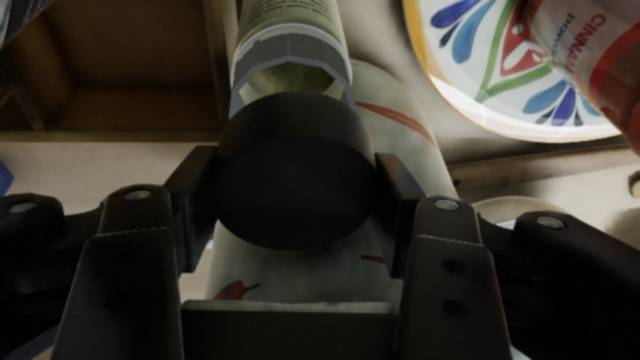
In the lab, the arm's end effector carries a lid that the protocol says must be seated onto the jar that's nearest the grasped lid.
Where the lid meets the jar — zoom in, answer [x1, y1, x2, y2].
[130, 0, 380, 250]
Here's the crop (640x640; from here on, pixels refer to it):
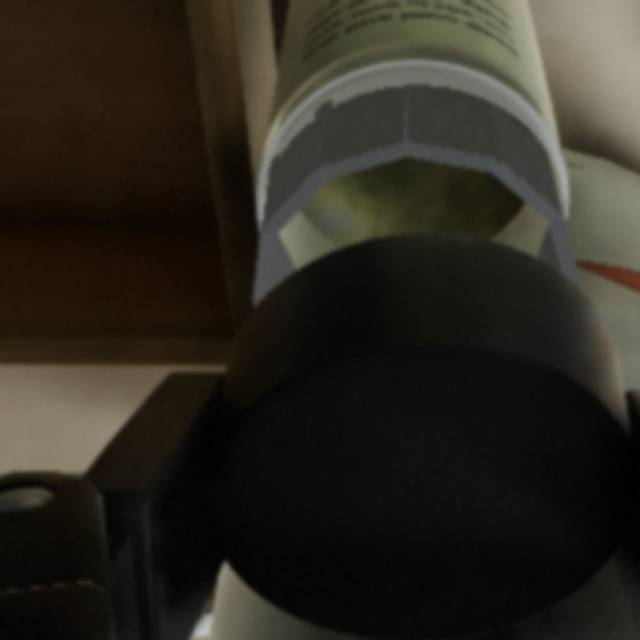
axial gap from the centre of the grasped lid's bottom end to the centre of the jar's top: 1.69 cm
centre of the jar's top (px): x=418, y=294
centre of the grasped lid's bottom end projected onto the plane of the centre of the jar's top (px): x=421, y=320
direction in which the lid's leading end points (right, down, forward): [-0.06, -0.70, 0.71]
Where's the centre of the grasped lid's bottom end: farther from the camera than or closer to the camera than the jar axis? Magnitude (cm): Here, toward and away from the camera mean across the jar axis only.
farther, 0.43 cm
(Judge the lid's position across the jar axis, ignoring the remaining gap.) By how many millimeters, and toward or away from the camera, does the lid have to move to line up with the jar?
4.3 mm toward the camera.
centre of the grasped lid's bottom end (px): x=423, y=401
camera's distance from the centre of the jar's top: 14.0 cm
